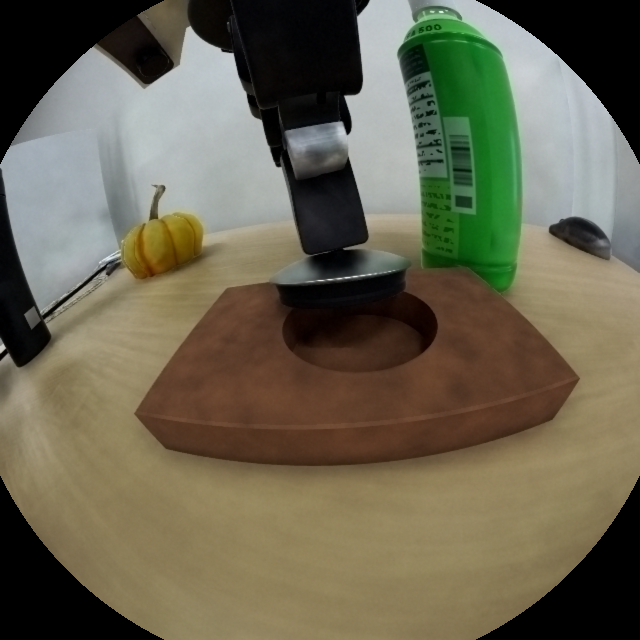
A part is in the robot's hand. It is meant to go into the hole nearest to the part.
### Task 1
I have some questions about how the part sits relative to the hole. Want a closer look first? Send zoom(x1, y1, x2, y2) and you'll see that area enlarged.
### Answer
zoom(150, 130, 490, 470)
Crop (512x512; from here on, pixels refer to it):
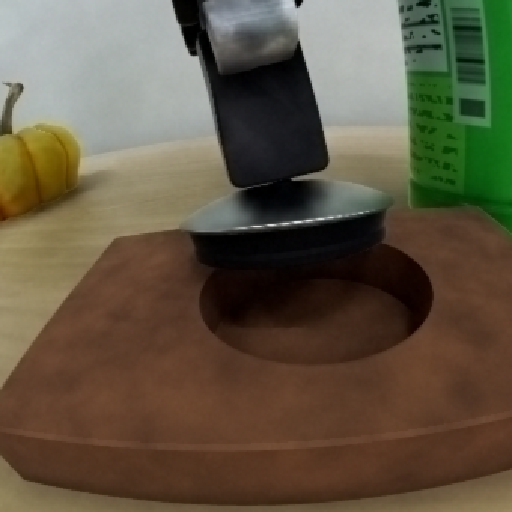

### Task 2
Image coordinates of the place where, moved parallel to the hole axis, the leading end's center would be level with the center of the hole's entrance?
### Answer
[292, 261]

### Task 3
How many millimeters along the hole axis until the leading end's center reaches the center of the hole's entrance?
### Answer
5.4 mm

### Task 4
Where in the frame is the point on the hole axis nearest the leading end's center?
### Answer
[314, 261]

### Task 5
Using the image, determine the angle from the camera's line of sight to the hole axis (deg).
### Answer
58.4

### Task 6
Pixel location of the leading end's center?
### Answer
[290, 241]

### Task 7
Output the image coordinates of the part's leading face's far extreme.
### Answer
[291, 225]

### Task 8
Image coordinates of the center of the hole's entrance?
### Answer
[315, 282]

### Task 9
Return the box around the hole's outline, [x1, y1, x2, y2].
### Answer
[199, 234, 433, 364]

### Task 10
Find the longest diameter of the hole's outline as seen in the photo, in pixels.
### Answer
234

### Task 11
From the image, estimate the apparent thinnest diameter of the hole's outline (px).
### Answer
131

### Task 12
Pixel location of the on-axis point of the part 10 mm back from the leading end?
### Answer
[285, 200]

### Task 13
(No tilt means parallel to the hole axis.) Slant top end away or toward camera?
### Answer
toward

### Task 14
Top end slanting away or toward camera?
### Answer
away

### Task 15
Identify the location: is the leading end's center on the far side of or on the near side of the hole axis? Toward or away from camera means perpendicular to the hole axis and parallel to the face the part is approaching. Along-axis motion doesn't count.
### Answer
far side

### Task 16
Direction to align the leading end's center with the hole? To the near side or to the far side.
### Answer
near side

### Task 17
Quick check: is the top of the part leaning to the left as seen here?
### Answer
Yes.

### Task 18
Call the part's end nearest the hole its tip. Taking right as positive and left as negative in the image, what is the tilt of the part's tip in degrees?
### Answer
2.4°

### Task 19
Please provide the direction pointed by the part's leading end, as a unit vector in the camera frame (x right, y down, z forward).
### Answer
[0.14, 0.94, 0.31]
